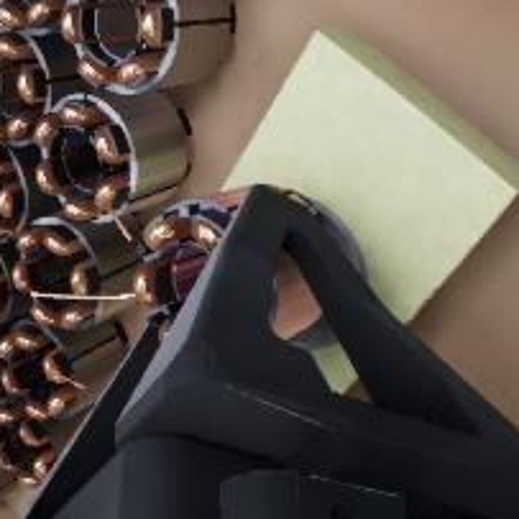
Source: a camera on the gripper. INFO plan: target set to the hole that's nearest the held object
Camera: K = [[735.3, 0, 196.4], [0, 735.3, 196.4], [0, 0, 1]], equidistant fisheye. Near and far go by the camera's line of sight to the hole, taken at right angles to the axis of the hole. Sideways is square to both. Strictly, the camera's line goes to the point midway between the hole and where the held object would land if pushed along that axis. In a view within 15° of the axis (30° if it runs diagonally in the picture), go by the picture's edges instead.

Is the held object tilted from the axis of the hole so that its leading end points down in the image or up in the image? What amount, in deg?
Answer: 6.1° down
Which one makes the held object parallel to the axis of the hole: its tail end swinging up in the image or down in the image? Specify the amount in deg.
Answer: 6.1° down
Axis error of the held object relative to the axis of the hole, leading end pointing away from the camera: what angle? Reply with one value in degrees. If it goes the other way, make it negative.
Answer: -0.5
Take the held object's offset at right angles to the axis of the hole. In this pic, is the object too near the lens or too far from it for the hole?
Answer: Too near
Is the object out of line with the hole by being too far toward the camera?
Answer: Yes
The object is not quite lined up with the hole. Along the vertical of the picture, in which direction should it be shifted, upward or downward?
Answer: Downward
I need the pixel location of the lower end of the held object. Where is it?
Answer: (278, 256)
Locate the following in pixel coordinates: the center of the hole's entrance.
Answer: (291, 273)
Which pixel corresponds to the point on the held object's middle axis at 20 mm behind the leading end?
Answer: (229, 275)
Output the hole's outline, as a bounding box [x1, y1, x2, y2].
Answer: [227, 200, 360, 343]
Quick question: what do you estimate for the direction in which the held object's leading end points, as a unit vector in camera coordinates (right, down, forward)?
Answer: [0.64, -0.15, 0.75]
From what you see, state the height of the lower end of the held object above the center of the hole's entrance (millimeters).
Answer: 7.2
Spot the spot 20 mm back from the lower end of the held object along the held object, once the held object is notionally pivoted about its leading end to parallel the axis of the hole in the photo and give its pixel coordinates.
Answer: (234, 283)
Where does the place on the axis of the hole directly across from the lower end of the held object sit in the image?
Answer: (277, 282)
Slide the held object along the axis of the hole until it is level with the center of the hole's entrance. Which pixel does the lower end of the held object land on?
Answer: (292, 247)
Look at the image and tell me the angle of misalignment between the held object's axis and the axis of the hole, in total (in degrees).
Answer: 6.1
